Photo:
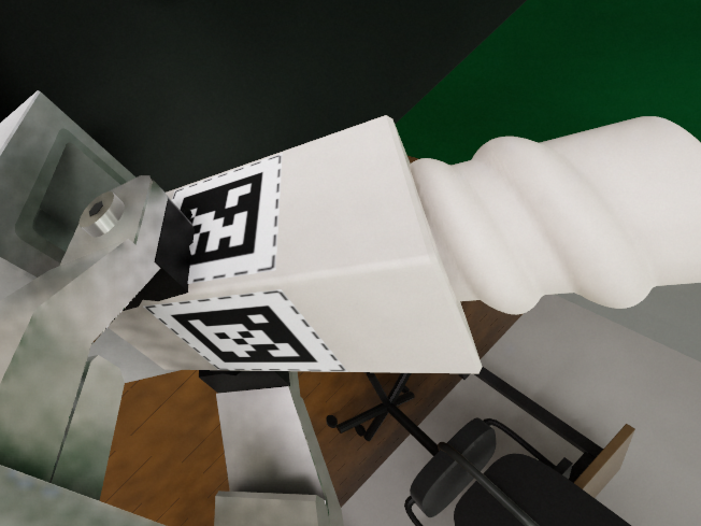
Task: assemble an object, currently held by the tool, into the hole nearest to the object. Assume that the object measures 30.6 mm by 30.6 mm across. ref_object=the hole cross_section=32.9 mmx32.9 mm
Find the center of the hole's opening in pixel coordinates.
(98, 213)

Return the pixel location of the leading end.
(145, 284)

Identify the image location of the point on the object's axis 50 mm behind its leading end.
(351, 249)

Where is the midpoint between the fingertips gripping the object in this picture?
(201, 266)

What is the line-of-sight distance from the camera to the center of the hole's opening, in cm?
10.2 cm

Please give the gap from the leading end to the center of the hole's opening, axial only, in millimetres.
6.9 mm

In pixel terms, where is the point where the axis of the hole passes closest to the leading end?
(115, 204)

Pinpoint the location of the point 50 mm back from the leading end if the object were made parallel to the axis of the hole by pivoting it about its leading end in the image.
(339, 208)

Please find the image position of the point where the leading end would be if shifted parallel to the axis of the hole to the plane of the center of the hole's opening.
(125, 291)

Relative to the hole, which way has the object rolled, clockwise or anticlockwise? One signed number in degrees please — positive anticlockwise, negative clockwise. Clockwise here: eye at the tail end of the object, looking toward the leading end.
-6.3

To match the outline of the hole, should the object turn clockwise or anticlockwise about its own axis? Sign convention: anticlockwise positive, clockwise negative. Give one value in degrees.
6.3

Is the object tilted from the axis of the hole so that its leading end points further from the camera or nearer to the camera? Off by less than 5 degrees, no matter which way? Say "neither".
further

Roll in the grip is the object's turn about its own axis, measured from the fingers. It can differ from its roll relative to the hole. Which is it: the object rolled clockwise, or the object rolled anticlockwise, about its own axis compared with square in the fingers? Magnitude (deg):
clockwise, 1.0 degrees
